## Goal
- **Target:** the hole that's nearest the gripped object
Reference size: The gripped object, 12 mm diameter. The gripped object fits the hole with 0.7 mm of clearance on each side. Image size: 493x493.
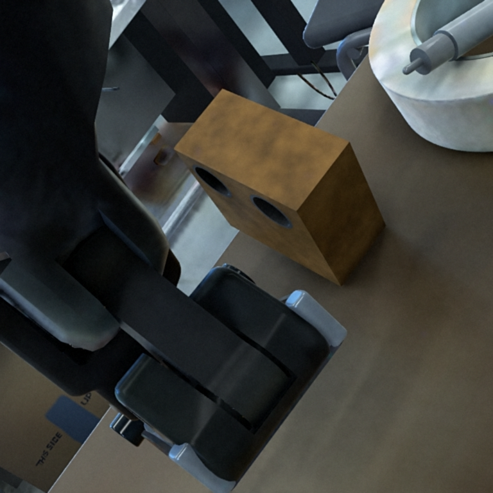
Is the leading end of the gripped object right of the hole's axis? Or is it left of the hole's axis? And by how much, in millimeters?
4.5 mm right

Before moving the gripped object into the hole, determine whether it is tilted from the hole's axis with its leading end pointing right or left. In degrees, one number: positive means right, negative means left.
-1.1

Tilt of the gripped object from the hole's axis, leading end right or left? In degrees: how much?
1.1 deg left

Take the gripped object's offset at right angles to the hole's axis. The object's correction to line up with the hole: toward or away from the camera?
Away

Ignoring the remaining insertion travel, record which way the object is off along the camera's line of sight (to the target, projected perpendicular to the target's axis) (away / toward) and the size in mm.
Toward, 6.2 mm

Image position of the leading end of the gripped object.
(240, 276)

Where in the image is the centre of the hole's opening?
(271, 211)

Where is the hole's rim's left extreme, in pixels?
(253, 197)

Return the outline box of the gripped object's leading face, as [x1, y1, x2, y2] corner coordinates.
[223, 263, 258, 289]

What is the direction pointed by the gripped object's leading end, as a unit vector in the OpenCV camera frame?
[0.57, -0.78, 0.27]

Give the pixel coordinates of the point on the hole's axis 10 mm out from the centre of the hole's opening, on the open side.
(250, 237)

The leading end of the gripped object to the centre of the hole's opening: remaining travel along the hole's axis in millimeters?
22.0 mm

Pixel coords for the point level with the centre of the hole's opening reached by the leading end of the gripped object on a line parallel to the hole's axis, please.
(286, 216)
